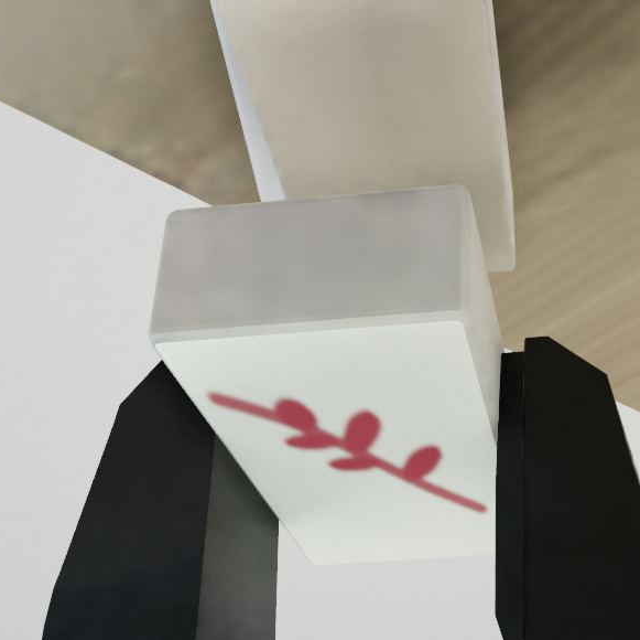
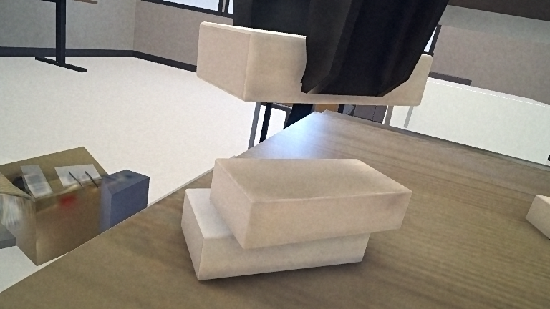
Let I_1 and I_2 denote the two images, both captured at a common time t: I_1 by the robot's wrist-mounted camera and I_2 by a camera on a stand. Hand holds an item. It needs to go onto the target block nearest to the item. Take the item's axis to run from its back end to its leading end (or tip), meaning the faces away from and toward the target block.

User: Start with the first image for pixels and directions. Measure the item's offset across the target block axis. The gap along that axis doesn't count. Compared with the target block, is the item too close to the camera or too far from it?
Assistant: Too far

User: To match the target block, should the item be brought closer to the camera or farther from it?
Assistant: Closer

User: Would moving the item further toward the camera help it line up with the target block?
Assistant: Yes

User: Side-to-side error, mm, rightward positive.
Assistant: 0.6 mm

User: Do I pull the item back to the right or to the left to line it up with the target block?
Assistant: left

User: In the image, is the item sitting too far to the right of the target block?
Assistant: Yes

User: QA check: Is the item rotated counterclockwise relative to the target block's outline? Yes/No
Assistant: Yes

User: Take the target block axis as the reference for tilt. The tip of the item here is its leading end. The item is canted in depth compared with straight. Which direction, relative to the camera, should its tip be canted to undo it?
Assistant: Away from the camera
